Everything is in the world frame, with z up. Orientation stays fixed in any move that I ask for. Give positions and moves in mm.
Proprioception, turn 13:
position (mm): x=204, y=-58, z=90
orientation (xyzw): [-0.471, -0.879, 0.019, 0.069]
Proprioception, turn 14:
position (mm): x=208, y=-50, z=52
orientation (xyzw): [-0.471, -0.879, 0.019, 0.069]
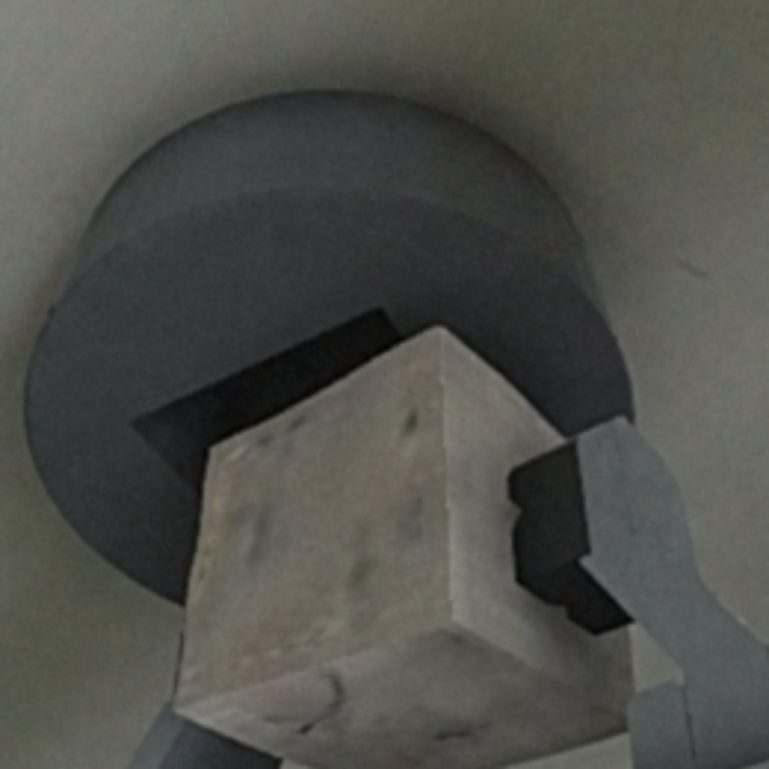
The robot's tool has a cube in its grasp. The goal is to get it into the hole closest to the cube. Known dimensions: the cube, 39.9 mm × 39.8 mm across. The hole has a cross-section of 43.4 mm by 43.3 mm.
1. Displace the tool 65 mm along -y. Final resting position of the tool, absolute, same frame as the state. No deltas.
x=208, y=-115, z=52
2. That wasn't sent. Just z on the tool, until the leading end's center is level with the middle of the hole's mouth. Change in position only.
x=0, y=0, z=-8
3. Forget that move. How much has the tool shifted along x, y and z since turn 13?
x=4, y=8, z=-38
